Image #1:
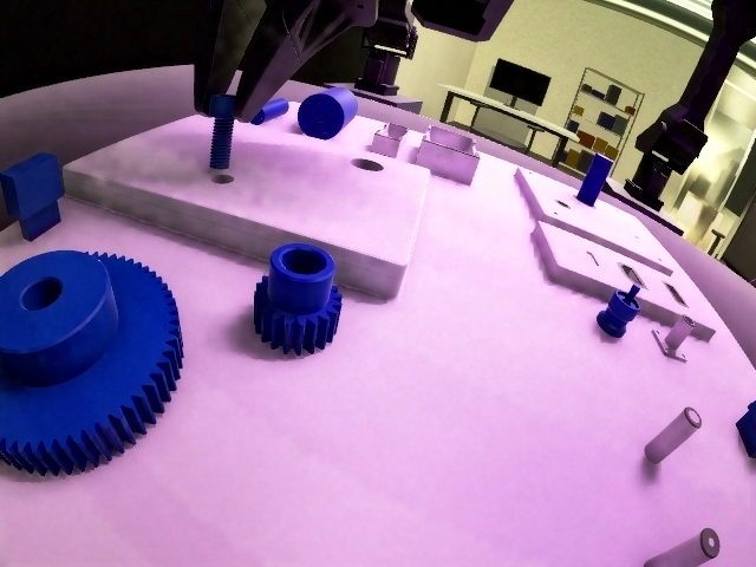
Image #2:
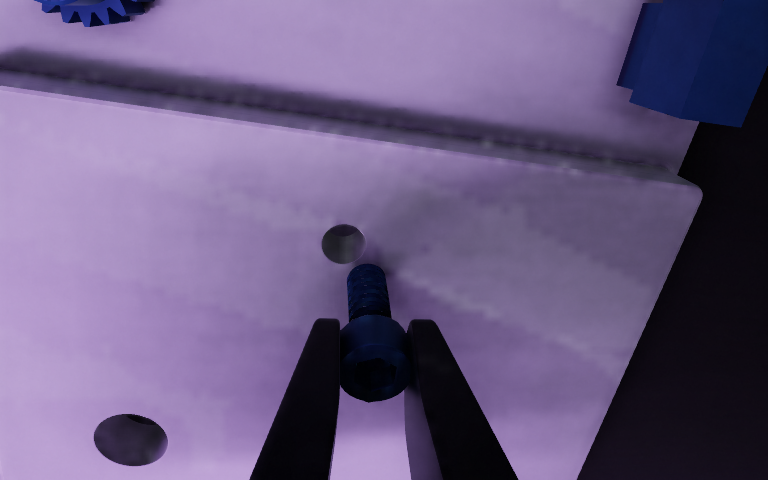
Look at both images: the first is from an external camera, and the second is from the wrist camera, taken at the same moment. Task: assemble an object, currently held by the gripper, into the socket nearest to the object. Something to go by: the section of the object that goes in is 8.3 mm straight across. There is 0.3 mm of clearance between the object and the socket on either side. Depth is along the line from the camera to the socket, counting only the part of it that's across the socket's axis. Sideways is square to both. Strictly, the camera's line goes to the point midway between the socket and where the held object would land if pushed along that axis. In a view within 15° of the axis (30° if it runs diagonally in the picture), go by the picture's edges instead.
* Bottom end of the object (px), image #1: (219, 166)
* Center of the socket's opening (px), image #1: (222, 178)
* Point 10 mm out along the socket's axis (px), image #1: (223, 153)
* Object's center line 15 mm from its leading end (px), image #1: (223, 130)
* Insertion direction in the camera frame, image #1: [-0.23, 0.79, 0.57]
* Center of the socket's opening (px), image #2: (343, 244)
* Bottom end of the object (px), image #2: (366, 278)
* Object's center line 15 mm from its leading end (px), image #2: (369, 323)
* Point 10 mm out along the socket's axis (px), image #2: (344, 267)
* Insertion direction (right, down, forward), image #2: [-0.09, -0.42, 0.90]
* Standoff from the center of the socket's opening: 1.6 mm
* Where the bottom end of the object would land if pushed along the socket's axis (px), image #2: (365, 274)
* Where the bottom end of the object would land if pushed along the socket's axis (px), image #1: (219, 170)
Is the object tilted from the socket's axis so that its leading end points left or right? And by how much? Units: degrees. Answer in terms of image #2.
1 degree right
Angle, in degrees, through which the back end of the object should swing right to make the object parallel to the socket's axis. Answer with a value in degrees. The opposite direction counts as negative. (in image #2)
1
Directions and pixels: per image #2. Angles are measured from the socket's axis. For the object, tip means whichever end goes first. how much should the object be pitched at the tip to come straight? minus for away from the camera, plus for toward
-4°
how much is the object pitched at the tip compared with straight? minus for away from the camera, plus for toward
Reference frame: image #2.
+4°
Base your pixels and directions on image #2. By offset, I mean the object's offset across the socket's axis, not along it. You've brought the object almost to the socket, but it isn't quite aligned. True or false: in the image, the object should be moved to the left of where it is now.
True
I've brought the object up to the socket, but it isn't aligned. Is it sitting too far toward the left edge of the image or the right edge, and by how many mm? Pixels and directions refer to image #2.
The right edge, 4.1 mm
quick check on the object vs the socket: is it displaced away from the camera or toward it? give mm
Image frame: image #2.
away from the camera, 7.6 mm
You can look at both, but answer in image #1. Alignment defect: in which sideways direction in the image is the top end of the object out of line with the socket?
Right
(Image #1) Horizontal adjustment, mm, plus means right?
1.3 mm
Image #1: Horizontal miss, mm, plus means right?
-1.3 mm
